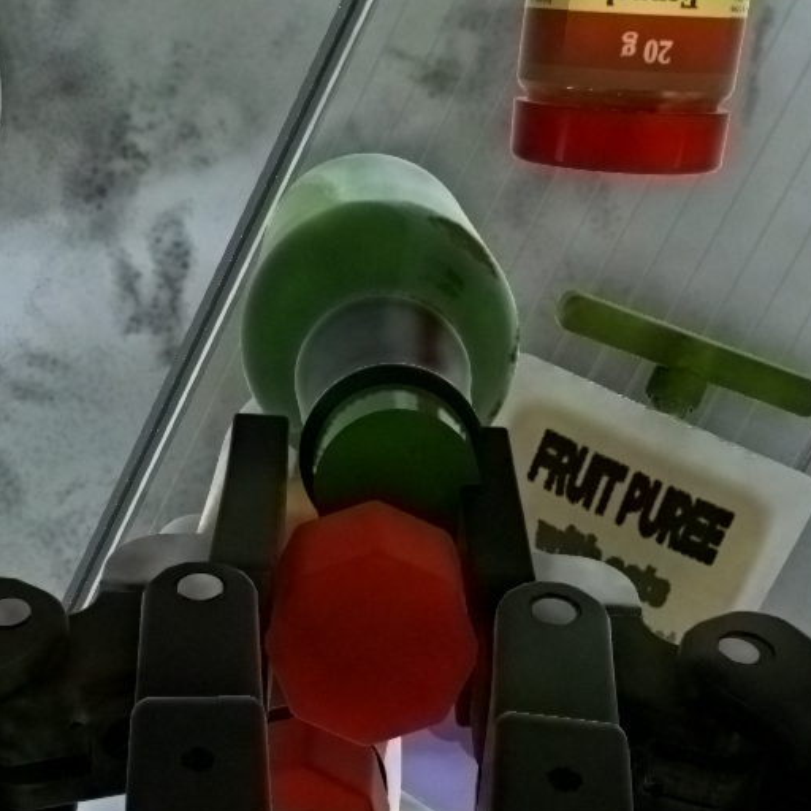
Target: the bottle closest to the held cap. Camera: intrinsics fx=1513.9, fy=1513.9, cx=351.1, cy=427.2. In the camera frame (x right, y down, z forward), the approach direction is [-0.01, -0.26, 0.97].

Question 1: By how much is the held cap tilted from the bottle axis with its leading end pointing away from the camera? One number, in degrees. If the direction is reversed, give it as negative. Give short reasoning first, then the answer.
If it were straight, the held cap would be seen about 21° from end-on
It's seen about 24° from end-on
Its tail end leans 24 - 21 = 3° away from the camera, so its leading end points toward the camera
So: -3

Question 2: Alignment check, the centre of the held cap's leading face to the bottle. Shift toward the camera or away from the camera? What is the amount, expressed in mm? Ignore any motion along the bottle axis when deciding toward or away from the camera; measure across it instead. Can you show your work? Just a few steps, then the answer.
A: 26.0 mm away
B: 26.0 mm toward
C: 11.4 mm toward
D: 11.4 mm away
Leading end at (368, 597), bottle at (397, 489)
Gap along the axis ≈ 5.3 mm
Pushed straight on, it lands at (368, 581)
Its miss has a component of 89.7 px away from the camera
Scale that way ≈ 7.86 px/mm
Offset = 89.7 / 7.86 = 11.4 mm
So: C

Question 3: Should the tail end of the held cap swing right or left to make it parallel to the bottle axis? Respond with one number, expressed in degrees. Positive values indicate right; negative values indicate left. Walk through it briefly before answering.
Leading end at (368, 597)
10 mm back along its center line: (370, 634)
If it were straight, that would be at (370, 630)
The difference has a component of 0.1 px right
At about 8.94 px/mm, that's 0.1 / 8.94 = 0.0 mm
Its tail end leans asin(0.0 / 10) = 0° that way
So: 0

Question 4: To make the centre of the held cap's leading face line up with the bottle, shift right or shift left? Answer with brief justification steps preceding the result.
Leading end at (368, 597), bottle at (397, 489)
Gap along the axis ≈ 5.3 mm
Pushed straight on, it lands at (368, 581)
Its miss has a component of 36.1 px left
Scale that way ≈ 8.3 px/mm
Offset = 36.1 / 8.3 = 4.3 mm
So: Right
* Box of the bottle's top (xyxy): [313, 408, 480, 568]
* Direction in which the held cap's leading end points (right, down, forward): [-0.01, -0.30, 0.95]
